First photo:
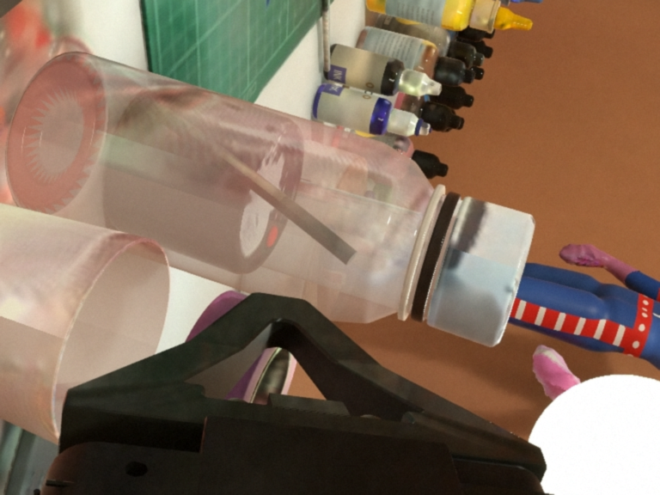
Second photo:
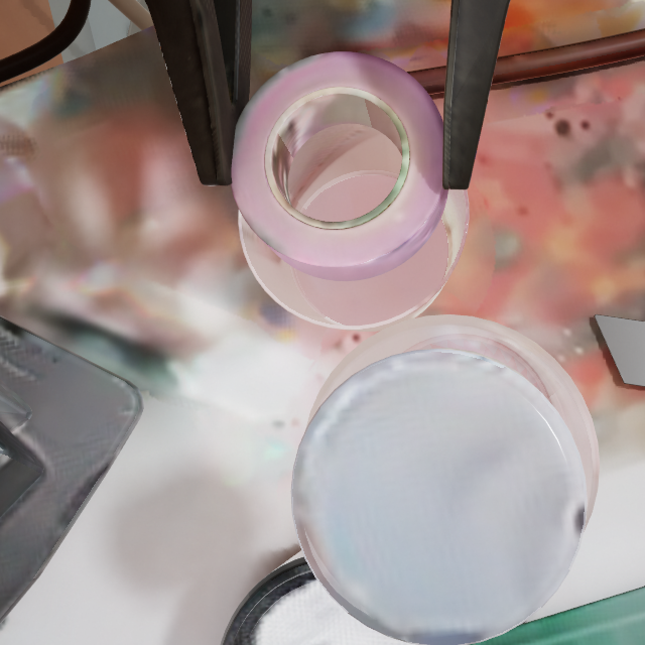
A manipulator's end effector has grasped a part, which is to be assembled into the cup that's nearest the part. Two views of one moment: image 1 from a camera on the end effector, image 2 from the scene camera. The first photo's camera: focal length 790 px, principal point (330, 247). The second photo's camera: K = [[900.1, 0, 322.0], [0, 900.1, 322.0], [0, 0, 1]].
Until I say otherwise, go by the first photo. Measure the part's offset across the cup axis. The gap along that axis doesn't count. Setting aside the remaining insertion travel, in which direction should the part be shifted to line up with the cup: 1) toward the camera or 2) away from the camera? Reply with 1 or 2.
2
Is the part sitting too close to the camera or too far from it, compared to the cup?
Too close
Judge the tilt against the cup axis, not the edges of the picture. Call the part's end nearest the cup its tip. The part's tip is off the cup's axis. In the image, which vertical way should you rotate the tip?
Down
